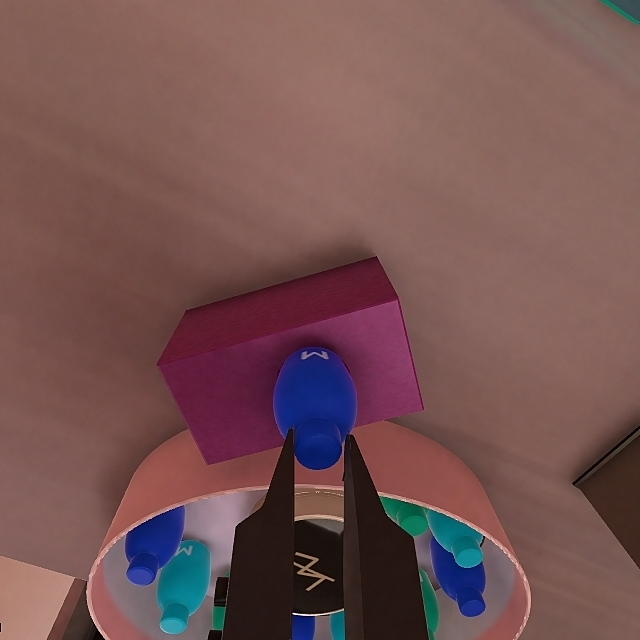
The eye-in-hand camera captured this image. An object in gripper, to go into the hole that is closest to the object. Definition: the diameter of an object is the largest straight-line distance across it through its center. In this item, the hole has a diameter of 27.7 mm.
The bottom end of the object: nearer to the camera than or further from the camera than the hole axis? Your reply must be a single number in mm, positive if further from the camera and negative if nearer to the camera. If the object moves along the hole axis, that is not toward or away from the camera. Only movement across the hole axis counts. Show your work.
Leading end at (313, 374), hole at (313, 383)
Gap along the axis ≈ 1.2 mm
Pushed straight in, it lands at (313, 372)
Its miss has a component of 11.5 px nearer to the camera
Scale that way ≈ 2.38 px/mm
Offset = 11.5 / 2.38 = 4.8 mm
Final answer: -4.8
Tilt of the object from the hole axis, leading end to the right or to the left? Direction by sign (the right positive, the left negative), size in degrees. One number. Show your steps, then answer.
Leading end at (313, 374)
30 mm back along its center line: (316, 427)
If it were straight, that would be at (316, 427)
The difference has a component of 0.4 px to the right
At about 3.38 px/mm, that's 0.4 / 3.38 = 0.1 mm
Its rear end leans asin(0.1 / 30) = 0° that way
Final answer: 0
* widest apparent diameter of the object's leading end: 66 px
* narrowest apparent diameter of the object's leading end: 56 px
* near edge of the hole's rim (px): (311, 349)
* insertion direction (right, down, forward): [-0.04, -0.42, 0.91]
